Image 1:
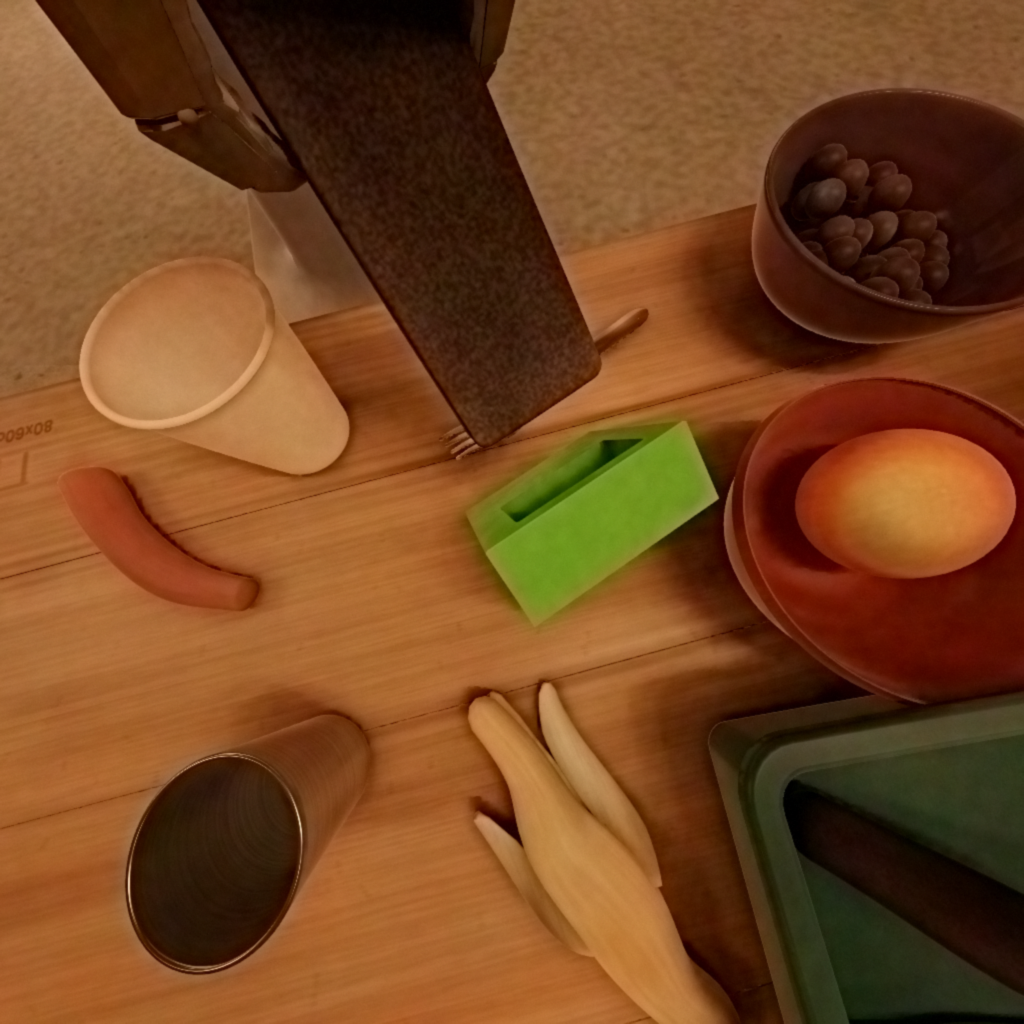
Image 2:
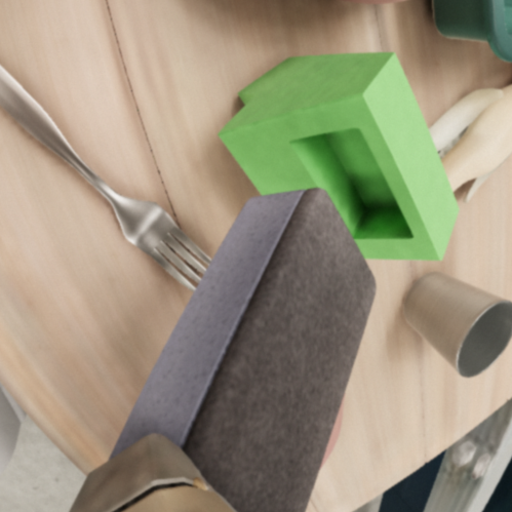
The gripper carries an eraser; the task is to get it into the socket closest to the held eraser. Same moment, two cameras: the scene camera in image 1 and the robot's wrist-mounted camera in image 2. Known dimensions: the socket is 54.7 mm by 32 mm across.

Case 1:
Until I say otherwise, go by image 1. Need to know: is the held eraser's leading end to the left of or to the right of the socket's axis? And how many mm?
1 mm right
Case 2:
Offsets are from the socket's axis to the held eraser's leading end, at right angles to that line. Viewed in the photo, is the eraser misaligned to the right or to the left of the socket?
Right
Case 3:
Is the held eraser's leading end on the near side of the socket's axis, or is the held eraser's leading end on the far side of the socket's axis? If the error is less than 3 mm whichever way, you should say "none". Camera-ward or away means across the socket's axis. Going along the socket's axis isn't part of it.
none
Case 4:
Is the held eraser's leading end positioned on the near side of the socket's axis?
No
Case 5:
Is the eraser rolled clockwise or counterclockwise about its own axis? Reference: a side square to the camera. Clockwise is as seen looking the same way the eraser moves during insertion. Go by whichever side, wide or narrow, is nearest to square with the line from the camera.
Counterclockwise
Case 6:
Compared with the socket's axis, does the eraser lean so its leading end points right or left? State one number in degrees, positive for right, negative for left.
-1
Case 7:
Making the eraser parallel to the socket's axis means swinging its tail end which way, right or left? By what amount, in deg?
1° left
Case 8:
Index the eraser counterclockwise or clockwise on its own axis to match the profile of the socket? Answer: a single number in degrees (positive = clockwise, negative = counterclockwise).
-4
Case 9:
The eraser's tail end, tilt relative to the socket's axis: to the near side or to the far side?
Near side
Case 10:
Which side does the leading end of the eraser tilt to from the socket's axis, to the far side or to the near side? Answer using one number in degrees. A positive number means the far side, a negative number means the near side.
7
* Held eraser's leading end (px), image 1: (533,411)
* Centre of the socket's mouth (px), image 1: (565,476)
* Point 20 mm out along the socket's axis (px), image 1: (540,431)
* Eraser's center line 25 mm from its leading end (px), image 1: (499,347)
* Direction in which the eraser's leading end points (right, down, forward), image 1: [0.49, 0.78, 0.39]
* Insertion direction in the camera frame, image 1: [0.51, 0.82, 0.26]
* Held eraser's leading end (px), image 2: (319,239)
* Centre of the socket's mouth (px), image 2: (354,190)
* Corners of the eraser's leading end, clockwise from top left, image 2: (254,194), (326,183), (378,280), (314,281)
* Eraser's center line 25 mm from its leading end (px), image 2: (294,297)
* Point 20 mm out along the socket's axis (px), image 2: (332,227)
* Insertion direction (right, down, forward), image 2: [0.40, -0.76, 0.51]
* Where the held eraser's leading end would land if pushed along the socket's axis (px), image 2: (350,187)
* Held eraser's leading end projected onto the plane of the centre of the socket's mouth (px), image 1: (567,474)
